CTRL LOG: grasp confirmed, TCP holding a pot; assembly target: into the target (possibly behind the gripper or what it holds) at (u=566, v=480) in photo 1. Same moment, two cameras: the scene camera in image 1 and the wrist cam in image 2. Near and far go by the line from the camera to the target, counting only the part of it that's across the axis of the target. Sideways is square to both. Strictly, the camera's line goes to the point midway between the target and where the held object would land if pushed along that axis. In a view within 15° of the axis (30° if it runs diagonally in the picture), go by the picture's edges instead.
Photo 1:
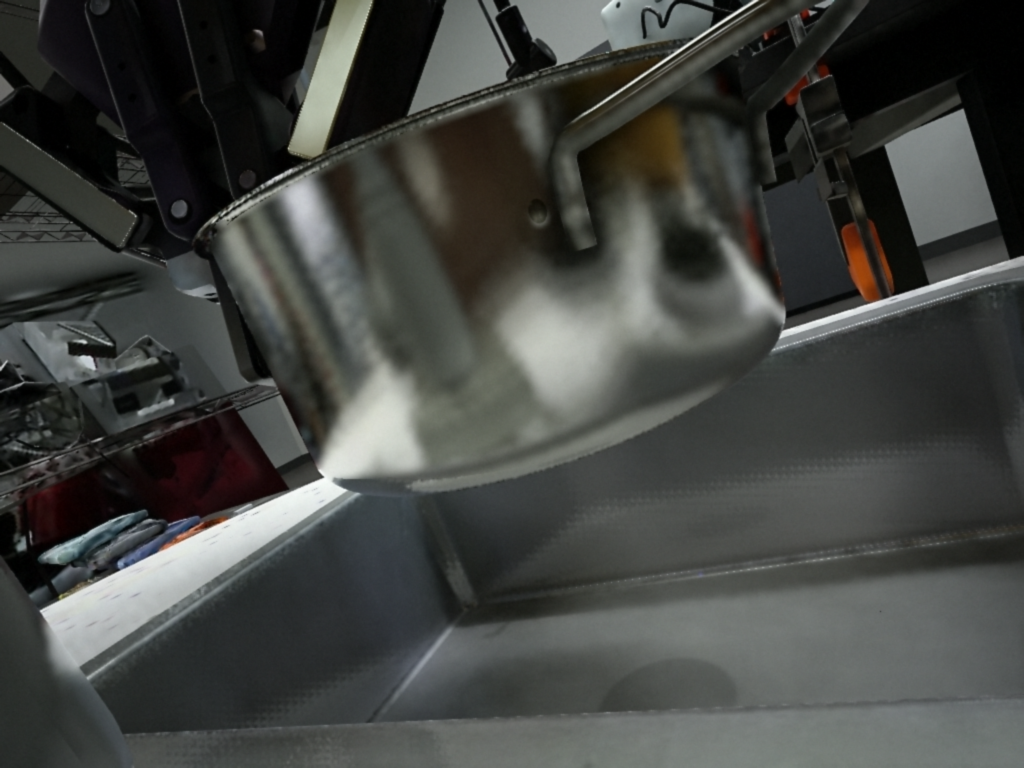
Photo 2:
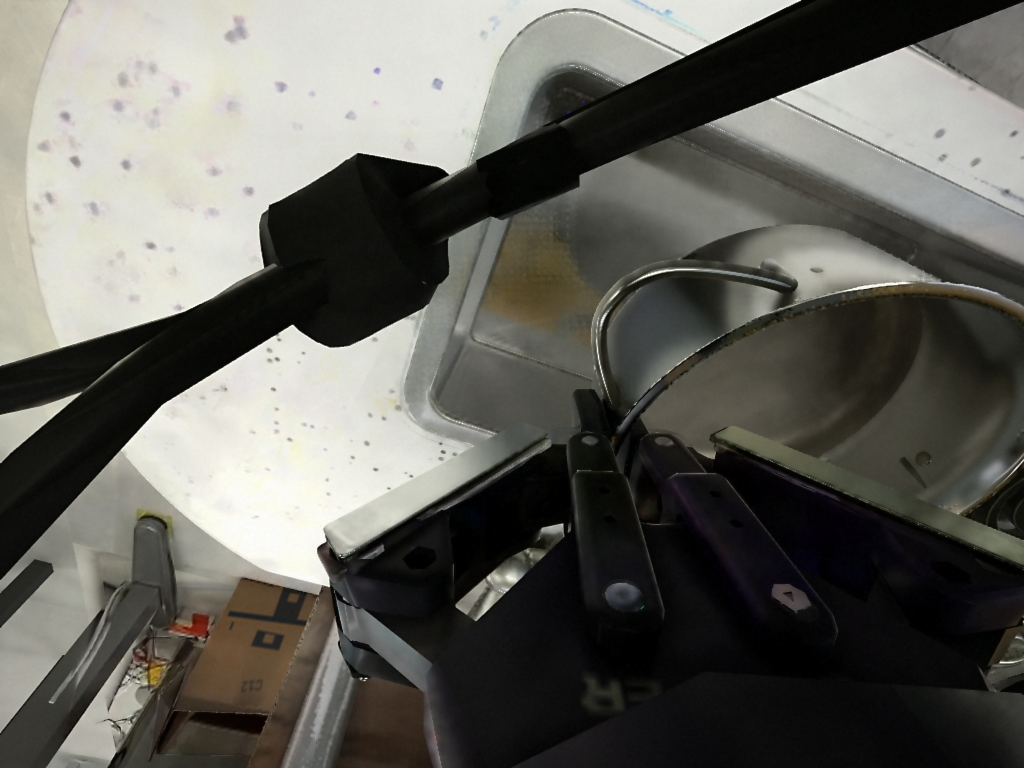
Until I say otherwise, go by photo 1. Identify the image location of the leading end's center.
(550, 405)

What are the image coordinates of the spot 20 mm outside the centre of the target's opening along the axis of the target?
(536, 405)

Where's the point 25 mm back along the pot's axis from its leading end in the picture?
(519, 313)

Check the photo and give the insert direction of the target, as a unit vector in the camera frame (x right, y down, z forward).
[0.38, 0.92, 0.11]

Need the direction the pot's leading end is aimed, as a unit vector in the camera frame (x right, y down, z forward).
[0.32, 0.93, 0.18]

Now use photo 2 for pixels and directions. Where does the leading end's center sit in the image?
(734, 359)

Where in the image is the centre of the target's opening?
(710, 359)

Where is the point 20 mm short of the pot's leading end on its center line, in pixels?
(754, 390)

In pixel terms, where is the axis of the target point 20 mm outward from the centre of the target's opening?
(724, 384)

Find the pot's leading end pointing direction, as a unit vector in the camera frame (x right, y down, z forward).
[-0.01, -0.62, 0.78]

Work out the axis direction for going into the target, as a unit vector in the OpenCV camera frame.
[0.05, -0.57, 0.82]

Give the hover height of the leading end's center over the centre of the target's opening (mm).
17.1

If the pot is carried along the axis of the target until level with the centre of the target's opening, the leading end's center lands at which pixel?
(721, 338)

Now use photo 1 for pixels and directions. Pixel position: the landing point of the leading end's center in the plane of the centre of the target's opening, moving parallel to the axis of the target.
(574, 465)

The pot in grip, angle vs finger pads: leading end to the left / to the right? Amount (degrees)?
2° left

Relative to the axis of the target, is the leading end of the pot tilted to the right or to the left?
Left

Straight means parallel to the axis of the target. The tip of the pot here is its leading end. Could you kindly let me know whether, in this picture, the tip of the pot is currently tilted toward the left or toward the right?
The tip is tilted toward the left.

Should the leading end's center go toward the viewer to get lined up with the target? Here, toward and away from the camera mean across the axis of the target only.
Yes

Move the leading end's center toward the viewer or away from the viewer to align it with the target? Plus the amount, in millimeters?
10.3 mm toward

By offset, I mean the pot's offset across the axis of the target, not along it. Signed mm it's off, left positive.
-3.3 mm

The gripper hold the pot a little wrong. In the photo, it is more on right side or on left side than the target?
Right side

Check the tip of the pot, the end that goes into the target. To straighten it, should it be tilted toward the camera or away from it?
Toward the camera
